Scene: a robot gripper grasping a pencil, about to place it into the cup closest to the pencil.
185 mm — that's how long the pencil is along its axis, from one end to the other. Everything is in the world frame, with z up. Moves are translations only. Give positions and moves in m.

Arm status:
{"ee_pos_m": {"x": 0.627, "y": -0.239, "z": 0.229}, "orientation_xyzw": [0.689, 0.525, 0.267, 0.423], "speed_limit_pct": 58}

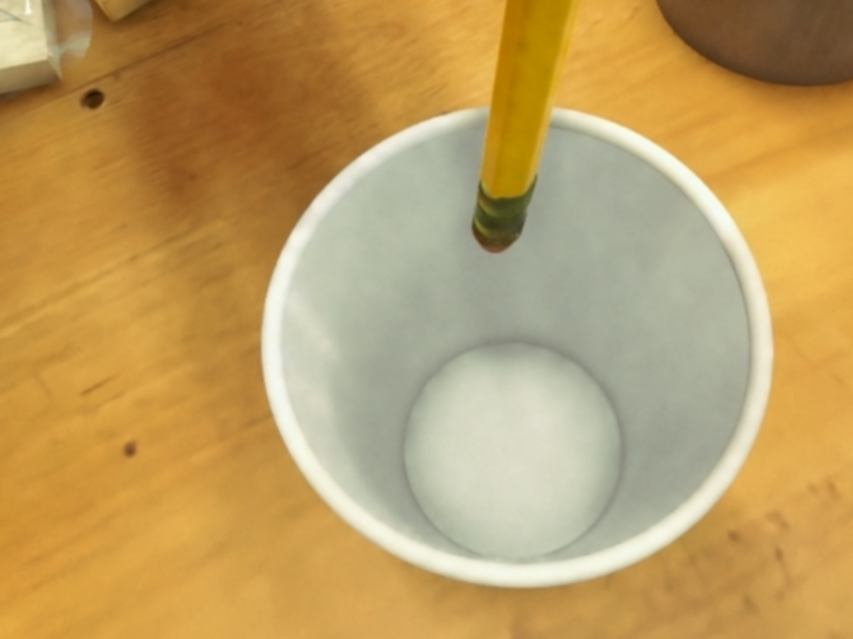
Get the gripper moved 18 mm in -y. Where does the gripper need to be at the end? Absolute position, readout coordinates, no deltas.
{"x": 0.627, "y": -0.257, "z": 0.229}
